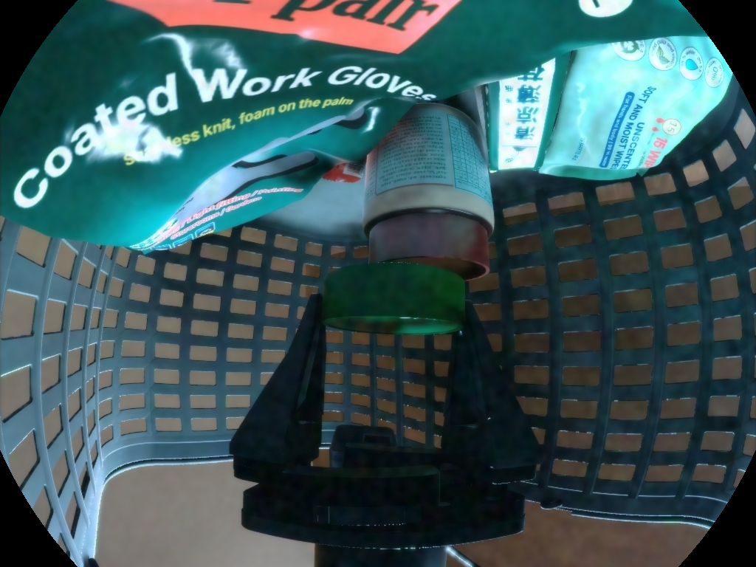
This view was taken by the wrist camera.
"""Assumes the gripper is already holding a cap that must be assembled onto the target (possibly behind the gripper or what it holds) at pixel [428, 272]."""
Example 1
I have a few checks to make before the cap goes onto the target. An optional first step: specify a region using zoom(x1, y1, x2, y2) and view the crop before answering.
zoom(200, 150, 490, 440)
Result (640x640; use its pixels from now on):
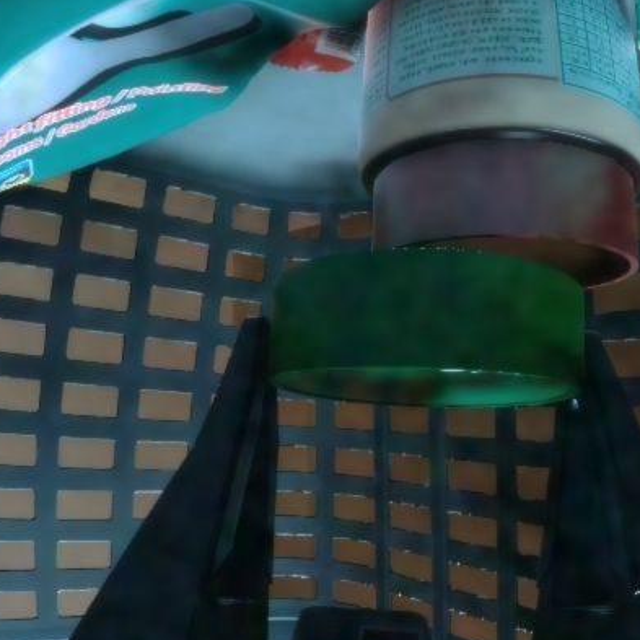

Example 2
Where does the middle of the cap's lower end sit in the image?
(428, 299)

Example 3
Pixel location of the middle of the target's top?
(504, 271)

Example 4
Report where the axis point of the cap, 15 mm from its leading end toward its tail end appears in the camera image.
(426, 367)

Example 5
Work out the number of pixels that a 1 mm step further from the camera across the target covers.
1.0

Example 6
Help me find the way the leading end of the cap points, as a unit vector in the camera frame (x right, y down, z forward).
[0.04, -0.96, 0.27]

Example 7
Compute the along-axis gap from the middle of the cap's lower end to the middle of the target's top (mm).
6.7

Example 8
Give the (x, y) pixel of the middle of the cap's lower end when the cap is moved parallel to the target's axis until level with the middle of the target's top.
(428, 269)

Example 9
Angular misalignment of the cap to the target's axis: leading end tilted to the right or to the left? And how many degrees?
0°

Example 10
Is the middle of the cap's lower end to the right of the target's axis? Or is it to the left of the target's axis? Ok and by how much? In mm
16.7 mm left

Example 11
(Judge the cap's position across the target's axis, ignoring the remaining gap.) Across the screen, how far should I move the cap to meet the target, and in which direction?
16.7 mm to the right
